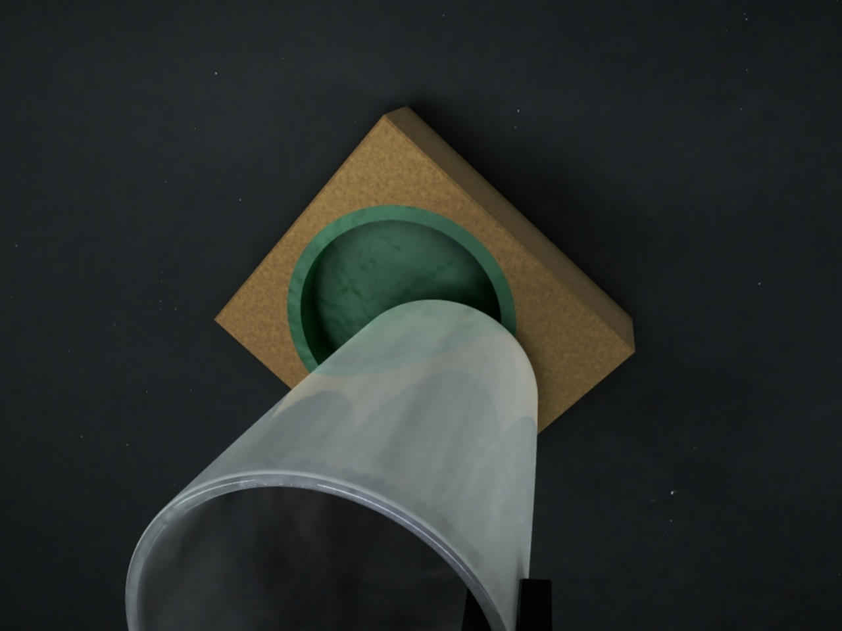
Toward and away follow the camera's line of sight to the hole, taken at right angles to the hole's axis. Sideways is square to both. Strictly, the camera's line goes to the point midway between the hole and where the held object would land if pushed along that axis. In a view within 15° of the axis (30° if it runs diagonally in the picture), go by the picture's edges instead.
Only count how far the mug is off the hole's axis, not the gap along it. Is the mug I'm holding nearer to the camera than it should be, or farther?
It's farther than it should be.

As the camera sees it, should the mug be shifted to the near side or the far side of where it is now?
the near side

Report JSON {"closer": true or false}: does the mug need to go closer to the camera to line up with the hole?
{"closer": true}

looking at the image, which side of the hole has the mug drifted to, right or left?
right

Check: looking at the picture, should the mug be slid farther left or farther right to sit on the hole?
Farther left
